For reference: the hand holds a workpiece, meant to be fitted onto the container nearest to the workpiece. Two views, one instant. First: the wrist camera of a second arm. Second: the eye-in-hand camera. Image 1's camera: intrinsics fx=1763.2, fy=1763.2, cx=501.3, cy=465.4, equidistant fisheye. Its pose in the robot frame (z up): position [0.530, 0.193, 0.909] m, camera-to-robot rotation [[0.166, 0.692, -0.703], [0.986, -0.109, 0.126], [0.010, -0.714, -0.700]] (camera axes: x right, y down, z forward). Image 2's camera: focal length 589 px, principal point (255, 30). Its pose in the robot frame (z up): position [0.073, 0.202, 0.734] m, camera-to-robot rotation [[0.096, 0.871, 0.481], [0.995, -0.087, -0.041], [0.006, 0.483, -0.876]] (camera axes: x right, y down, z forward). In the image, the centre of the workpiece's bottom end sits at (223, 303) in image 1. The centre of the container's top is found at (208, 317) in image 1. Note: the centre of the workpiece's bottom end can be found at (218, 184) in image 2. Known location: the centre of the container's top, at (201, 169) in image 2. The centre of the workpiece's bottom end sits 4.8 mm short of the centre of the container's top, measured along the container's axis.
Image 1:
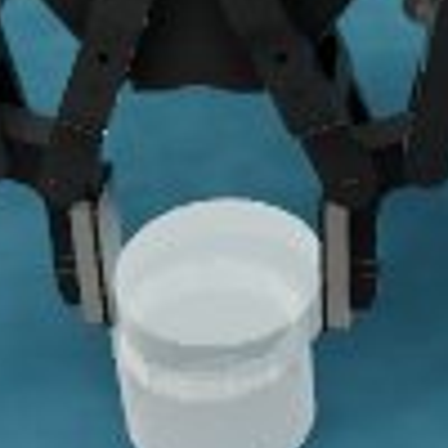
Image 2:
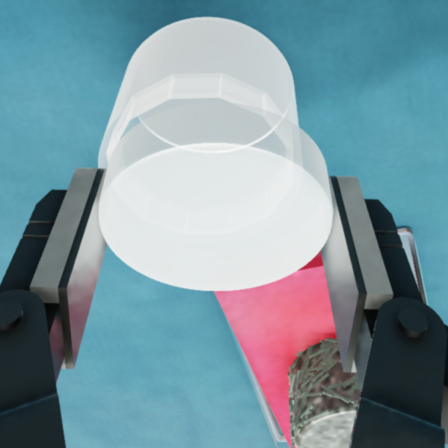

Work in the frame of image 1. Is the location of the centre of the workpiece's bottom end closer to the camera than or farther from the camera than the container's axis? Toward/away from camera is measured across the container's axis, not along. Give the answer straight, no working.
Closer

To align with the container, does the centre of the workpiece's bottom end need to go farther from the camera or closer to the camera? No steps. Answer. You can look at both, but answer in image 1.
Farther

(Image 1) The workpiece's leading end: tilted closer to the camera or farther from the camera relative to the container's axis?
Farther

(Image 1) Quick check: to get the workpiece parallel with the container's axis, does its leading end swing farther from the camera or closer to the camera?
Closer

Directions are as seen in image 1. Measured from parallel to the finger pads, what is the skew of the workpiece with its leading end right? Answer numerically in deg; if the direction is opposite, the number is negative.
0
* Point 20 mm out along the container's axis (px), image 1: (201, 256)
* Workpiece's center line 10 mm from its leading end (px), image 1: (220, 275)
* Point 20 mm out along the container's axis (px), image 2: (195, 231)
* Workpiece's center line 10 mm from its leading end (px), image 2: (216, 218)
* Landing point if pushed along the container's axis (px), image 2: (219, 170)
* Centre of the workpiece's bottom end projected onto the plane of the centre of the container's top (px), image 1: (225, 317)
